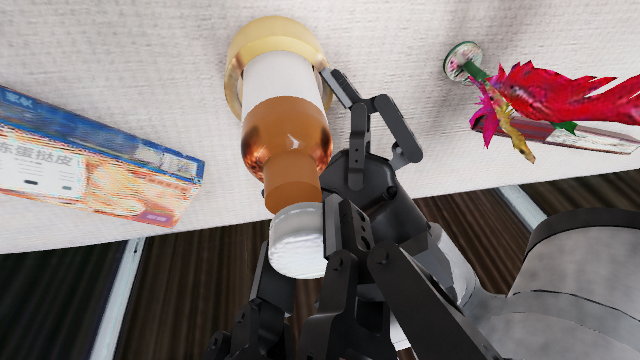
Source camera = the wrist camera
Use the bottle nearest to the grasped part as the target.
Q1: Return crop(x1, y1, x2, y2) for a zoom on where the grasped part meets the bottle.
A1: crop(240, 150, 380, 290)
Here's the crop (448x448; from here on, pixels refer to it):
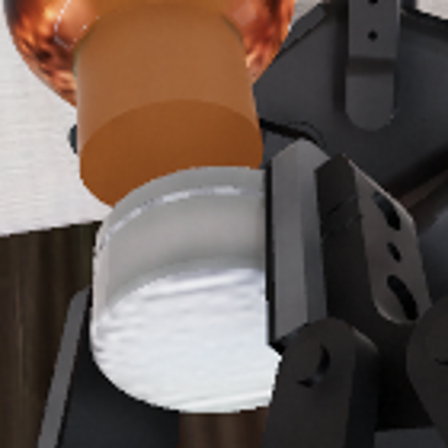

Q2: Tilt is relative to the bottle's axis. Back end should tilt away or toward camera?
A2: away

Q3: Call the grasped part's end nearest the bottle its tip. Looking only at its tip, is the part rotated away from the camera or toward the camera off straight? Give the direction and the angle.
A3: Away from the camera, 7.3°

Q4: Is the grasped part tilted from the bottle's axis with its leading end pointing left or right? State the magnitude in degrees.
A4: right, 5.7°

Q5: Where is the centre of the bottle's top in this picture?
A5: [172, 162]

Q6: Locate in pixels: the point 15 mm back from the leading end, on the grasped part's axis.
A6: [220, 325]

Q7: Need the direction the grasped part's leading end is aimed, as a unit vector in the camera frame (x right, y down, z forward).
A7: [-0.07, -0.65, 0.75]

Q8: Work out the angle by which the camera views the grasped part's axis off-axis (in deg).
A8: 50.8°

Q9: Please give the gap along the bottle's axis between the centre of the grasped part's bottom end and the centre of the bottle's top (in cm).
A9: 2.00 cm

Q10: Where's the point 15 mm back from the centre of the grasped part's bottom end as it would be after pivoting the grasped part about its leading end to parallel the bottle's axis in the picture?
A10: [231, 330]
